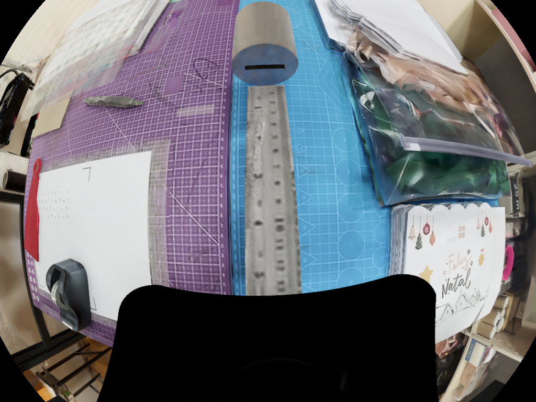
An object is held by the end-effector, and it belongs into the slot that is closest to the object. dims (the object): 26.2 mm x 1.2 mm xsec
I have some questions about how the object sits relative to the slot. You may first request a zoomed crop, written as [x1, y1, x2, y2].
[200, 40, 370, 210]
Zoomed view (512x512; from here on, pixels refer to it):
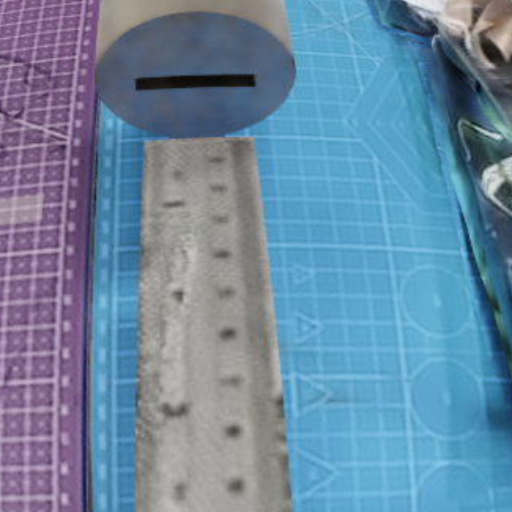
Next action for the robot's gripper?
Tilt the object's back end 13° further from the camera, pivoting on its leading end. Move the object 4.1 mm nearer to the camera. Then guide it straight in.
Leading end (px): (198, 139)
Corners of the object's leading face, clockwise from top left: (144, 141), (253, 136), (253, 139), (144, 144)
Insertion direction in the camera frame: [-0.04, -0.99, 0.10]
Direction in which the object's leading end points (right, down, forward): [-0.03, -0.95, 0.32]
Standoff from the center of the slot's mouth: 16.2 mm
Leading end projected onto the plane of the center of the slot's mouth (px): (196, 91)
